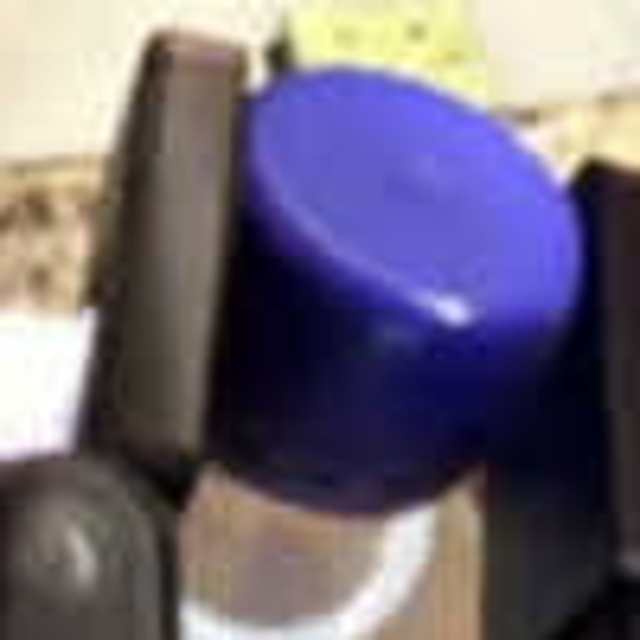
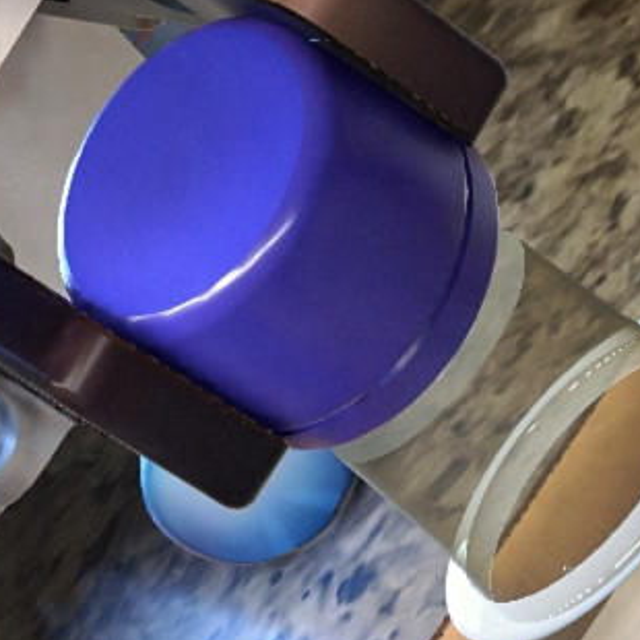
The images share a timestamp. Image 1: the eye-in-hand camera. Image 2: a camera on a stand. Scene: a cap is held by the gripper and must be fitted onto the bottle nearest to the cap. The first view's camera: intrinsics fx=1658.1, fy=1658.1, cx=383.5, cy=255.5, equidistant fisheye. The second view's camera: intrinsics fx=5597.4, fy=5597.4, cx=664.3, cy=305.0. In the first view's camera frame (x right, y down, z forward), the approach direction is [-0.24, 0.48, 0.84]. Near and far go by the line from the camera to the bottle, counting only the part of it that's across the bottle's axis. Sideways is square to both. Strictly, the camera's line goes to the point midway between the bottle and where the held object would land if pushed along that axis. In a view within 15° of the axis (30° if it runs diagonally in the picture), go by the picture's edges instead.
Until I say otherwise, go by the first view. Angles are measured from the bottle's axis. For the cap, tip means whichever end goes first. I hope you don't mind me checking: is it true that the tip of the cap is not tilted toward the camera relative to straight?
No

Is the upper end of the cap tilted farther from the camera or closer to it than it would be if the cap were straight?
farther

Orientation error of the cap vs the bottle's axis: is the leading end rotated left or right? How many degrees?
left, 0.7 deg
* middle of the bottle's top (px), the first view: (300, 415)
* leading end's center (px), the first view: (313, 377)
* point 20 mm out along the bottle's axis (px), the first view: (355, 308)
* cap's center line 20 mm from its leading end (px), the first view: (407, 195)
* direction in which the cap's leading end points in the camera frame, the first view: [-0.37, 0.70, 0.61]
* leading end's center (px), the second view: (360, 284)
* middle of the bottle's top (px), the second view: (425, 345)
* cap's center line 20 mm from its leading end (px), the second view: (196, 179)
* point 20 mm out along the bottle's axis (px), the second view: (243, 199)
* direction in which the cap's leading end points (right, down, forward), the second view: [0.60, 0.40, 0.69]
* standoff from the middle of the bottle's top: 7.7 mm
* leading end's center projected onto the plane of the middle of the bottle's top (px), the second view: (429, 339)
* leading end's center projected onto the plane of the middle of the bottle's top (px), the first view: (294, 414)

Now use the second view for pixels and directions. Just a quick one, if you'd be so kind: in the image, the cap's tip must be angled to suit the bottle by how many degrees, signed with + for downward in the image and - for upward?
+4.8°

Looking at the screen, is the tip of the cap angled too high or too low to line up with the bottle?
Too high
